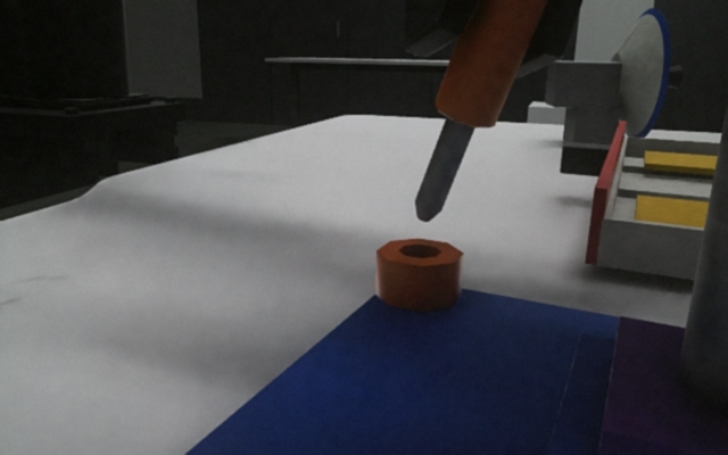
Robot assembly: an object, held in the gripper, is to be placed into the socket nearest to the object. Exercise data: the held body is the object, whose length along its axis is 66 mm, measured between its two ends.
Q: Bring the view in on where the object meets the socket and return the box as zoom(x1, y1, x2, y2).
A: zoom(310, 110, 510, 310)
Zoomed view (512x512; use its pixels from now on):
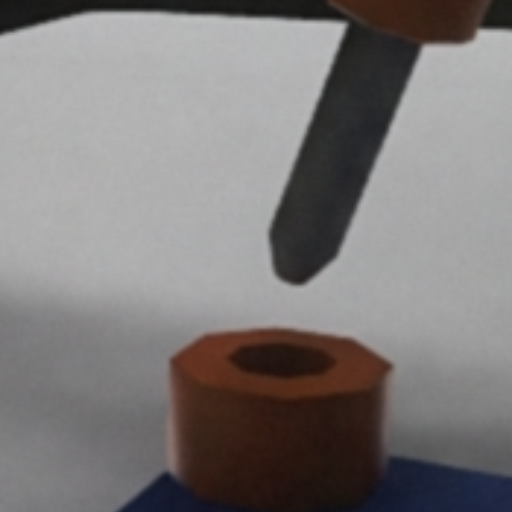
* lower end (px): (289, 278)
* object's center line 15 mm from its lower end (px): (343, 141)
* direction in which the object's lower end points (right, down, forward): [-0.29, 0.84, 0.45]
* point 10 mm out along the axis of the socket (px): (286, 260)
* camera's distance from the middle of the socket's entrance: 14.9 cm
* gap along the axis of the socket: 7.5 mm
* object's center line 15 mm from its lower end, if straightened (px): (296, 125)
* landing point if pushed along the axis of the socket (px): (285, 350)
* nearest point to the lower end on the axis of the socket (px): (284, 285)
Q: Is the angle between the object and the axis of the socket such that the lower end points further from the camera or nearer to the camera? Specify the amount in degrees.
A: further, 10°
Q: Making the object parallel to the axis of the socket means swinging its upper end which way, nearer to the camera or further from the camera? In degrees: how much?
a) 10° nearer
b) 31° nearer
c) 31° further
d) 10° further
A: d
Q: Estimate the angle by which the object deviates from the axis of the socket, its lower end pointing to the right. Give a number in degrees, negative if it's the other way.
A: -17
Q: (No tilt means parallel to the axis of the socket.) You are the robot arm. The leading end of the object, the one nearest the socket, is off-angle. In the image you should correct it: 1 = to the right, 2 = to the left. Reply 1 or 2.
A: 1
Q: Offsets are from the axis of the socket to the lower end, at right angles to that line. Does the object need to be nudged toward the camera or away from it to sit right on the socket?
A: Toward it
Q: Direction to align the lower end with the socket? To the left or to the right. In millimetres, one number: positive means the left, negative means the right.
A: 0.4
